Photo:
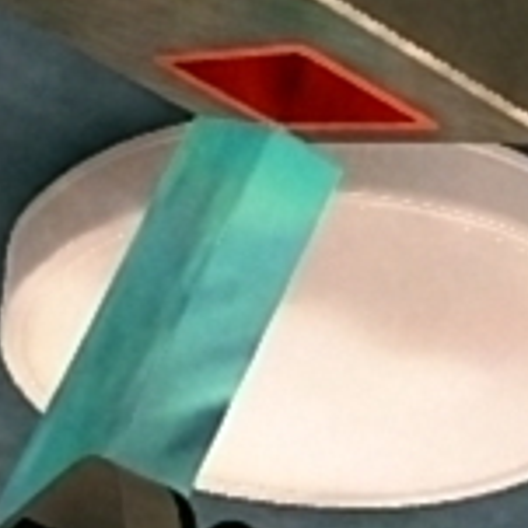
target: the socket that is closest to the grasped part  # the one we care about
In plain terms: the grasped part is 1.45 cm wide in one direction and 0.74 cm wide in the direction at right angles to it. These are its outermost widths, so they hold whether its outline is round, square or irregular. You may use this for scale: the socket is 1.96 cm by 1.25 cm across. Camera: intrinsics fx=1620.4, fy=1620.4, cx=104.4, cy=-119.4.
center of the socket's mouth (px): [288, 91]
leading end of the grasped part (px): [267, 139]
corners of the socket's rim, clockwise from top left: [168, 62], [300, 52], [420, 122], [278, 124]
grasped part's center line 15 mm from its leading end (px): [186, 304]
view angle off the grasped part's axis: 79 deg
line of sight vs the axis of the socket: 75 deg
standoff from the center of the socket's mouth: 4 mm
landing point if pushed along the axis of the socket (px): [282, 98]
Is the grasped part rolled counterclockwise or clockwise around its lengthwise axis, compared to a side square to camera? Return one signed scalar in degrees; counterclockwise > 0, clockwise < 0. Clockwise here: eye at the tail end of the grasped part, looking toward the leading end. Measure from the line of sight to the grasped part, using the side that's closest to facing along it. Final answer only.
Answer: -28
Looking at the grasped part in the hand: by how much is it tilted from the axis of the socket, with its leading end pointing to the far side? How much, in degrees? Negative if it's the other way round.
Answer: -3
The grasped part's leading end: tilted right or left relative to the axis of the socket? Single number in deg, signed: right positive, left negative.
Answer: 6
